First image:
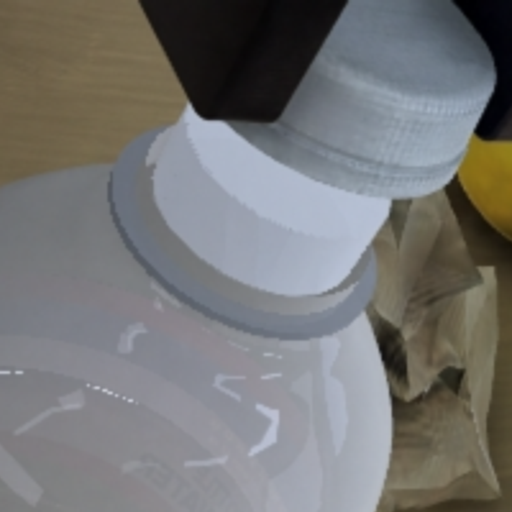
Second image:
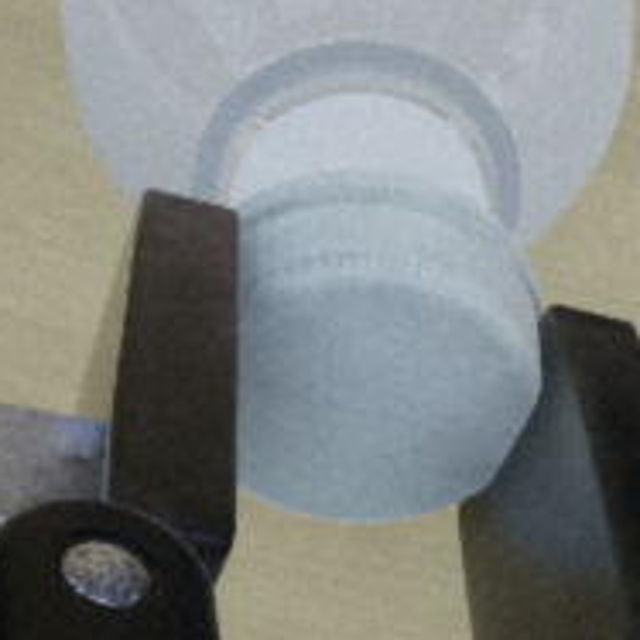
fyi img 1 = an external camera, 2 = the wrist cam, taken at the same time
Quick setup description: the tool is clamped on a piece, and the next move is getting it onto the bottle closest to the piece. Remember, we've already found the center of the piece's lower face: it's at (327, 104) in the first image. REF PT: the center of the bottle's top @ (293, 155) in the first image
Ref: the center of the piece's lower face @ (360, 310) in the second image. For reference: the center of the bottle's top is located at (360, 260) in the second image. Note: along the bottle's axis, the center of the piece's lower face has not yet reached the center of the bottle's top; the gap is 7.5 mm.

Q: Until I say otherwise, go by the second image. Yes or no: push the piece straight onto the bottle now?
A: No. Swing the piece's rear end 2° right and 6° towards the camera, pivoting on its leading end. Then guide it straight on.
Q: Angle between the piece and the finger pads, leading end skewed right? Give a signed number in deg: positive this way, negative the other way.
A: 0
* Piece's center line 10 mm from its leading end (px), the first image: (366, 22)
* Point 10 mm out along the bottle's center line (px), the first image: (335, 85)
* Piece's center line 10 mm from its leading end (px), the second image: (360, 396)
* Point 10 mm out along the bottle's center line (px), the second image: (365, 329)
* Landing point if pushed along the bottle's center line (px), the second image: (357, 259)
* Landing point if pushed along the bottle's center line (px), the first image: (296, 156)
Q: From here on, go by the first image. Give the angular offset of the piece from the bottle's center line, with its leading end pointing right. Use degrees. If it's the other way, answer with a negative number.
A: 5
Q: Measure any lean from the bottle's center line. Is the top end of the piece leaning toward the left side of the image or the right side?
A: Left side
